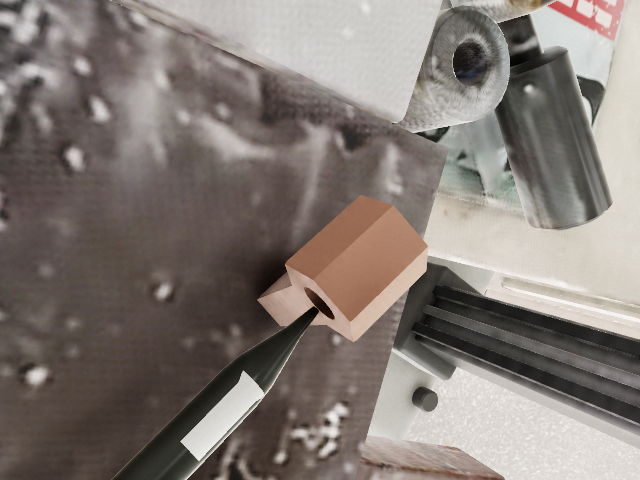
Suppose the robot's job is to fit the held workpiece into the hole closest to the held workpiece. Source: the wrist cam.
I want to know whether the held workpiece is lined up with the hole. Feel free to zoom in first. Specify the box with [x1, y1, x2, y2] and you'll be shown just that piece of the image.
[210, 260, 360, 410]
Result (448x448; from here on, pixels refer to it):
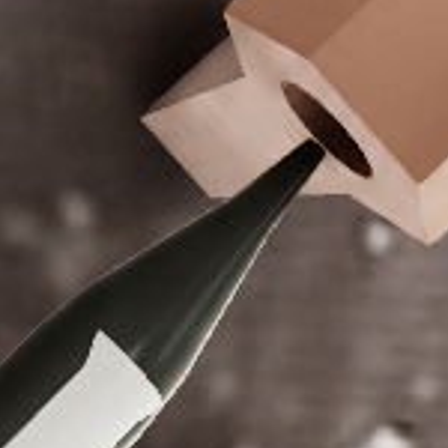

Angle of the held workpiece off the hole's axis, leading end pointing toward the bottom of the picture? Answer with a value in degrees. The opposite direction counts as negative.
-2

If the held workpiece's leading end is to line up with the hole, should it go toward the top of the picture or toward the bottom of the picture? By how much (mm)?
0.4 mm up

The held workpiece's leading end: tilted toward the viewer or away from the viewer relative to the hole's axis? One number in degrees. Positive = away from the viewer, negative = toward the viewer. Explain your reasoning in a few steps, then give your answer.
If it were straight, the held workpiece would be seen about 78° from end-on
It's seen about 73° from end-on
Its back end leans 78 - 73 = 5° toward the viewer, so its leading end points away from the viewer
Final answer: 5

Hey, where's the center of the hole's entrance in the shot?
[326, 129]

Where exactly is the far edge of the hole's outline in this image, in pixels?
[316, 139]

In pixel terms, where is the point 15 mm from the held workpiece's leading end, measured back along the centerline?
[147, 319]

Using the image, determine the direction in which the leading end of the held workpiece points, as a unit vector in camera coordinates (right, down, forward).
[0.67, -0.64, 0.37]

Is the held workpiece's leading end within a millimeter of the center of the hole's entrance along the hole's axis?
yes

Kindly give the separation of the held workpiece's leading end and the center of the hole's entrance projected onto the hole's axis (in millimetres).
0.8

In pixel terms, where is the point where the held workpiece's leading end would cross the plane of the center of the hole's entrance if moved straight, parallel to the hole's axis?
[325, 138]

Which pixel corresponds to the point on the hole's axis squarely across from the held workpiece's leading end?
[317, 138]

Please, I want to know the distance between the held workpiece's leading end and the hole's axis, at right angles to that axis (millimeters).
2.0
